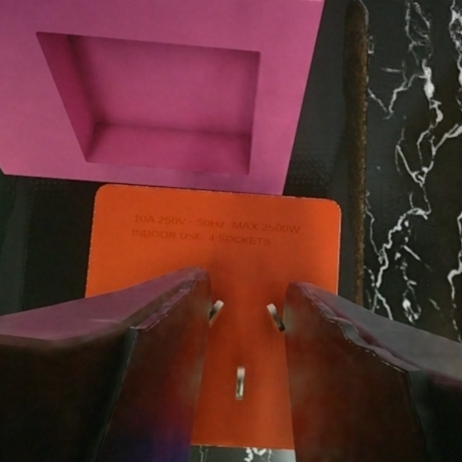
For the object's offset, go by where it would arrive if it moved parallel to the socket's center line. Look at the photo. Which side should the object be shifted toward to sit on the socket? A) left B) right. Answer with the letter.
A
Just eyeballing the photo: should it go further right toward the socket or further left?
It should go further left.
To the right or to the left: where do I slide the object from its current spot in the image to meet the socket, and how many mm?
To the left, 23 mm
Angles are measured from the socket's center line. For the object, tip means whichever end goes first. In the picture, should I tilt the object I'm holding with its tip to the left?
No
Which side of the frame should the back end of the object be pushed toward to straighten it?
Left
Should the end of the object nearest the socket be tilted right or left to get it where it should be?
right
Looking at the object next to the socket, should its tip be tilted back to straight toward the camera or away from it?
Its tip should be tilted back away from the camera.
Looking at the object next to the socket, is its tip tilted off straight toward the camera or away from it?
Its tip is tilted off toward the camera.
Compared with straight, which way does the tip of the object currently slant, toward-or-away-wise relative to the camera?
Toward the camera
